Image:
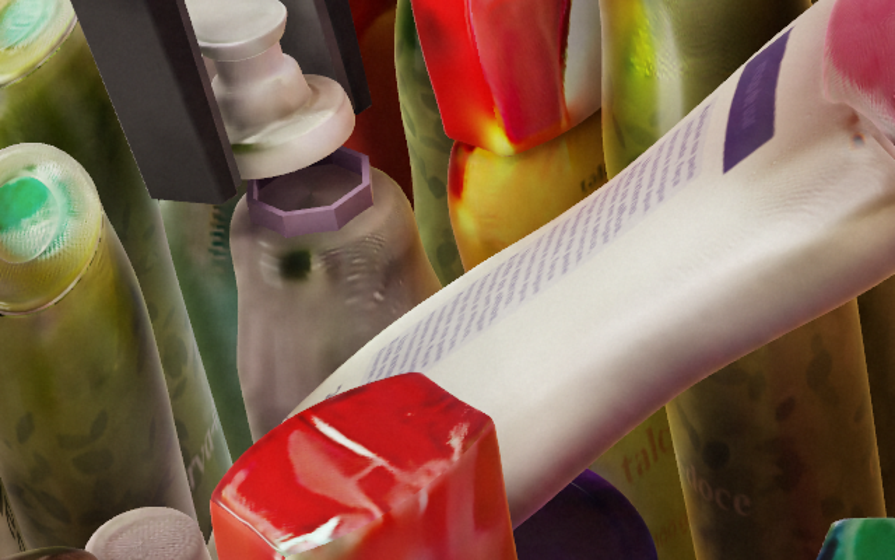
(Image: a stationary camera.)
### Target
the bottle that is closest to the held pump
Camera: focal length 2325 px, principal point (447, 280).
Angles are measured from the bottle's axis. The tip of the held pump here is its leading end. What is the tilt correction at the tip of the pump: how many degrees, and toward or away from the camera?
6° away from the camera
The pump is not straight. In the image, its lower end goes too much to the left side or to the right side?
right
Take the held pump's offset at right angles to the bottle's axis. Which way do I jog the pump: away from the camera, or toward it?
toward
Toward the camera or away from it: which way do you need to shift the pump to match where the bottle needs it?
Toward
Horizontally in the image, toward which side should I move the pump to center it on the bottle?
The right.
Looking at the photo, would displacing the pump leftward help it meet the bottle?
No
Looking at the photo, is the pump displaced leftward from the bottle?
Yes
